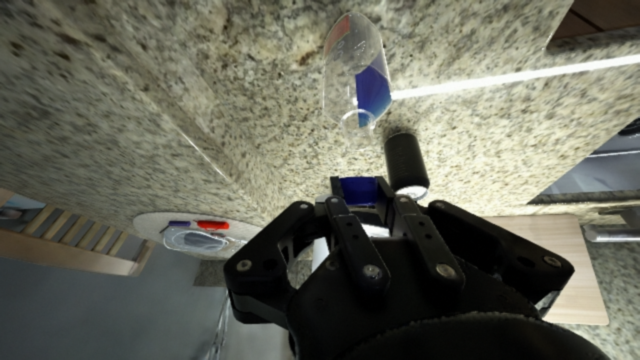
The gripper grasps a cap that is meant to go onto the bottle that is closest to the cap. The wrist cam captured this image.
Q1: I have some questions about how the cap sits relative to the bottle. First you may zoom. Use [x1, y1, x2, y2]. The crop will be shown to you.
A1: [310, 100, 440, 230]
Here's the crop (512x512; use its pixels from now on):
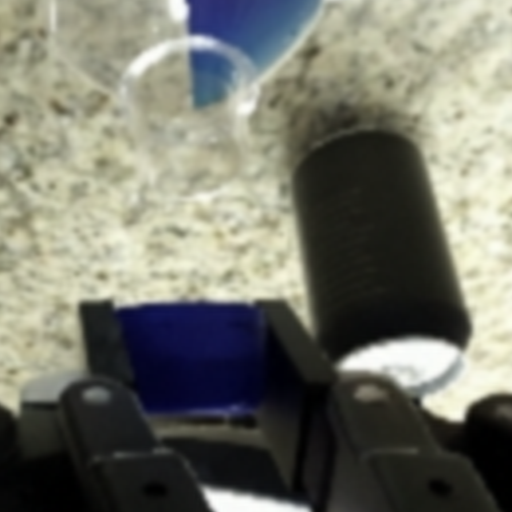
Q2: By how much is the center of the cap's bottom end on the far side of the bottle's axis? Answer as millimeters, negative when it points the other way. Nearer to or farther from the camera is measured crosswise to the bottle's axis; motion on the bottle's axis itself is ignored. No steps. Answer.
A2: 2
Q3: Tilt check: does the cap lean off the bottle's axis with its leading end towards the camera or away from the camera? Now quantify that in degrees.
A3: Towards, 26°
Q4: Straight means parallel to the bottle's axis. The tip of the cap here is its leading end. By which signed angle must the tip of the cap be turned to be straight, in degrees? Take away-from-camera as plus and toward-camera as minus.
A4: +26°
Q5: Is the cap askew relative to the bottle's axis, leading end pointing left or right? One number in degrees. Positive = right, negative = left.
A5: 2
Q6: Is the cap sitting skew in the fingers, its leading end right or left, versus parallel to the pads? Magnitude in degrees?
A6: 0°
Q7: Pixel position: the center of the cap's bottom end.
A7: (184, 311)
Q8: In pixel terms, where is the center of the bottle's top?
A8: (192, 162)
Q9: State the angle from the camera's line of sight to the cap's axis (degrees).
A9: 83°
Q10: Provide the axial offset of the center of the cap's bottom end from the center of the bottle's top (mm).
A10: 38 mm
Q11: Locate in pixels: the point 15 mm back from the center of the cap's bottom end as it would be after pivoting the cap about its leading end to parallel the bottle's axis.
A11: (188, 378)
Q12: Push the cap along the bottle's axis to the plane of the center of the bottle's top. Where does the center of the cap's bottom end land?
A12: (176, 169)
